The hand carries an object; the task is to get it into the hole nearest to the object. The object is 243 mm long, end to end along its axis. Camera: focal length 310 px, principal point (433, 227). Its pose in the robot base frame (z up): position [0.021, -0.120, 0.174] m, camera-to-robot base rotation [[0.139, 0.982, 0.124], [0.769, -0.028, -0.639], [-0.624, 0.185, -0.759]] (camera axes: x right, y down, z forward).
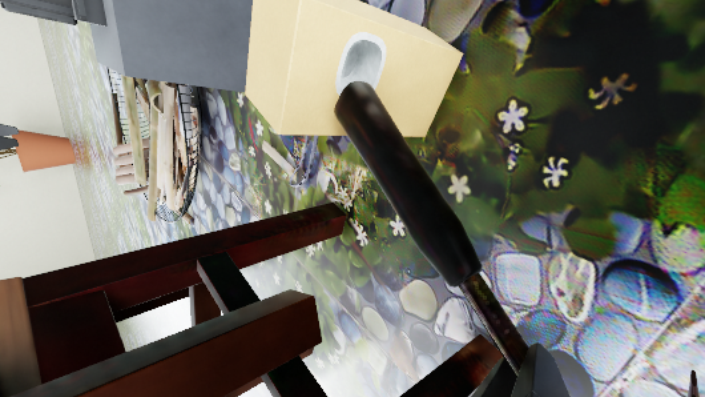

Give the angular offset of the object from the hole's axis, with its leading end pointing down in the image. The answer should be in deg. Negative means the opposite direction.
-12
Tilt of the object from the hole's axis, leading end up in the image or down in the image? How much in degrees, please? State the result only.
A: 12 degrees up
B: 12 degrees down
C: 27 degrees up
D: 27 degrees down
A
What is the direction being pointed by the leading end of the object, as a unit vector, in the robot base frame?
[-0.84, -0.55, -0.03]
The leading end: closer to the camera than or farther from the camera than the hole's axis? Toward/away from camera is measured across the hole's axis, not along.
Farther
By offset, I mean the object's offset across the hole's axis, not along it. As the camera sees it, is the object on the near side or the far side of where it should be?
the far side
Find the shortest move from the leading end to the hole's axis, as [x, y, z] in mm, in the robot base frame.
[-12.3, 12.2, -2.5]
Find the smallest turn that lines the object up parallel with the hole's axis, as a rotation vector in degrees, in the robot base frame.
[-1, 1, 12]
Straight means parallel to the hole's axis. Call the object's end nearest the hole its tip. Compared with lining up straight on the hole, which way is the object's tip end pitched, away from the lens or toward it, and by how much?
Toward the lens, 3°
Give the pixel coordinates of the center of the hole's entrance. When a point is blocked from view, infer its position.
(361, 69)
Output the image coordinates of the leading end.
(352, 99)
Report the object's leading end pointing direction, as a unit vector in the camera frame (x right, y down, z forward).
[-0.52, -0.81, 0.27]
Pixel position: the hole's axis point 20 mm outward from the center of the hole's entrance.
(381, 86)
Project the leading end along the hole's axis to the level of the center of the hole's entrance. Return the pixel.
(349, 96)
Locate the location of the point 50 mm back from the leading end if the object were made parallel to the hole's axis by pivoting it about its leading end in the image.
(402, 147)
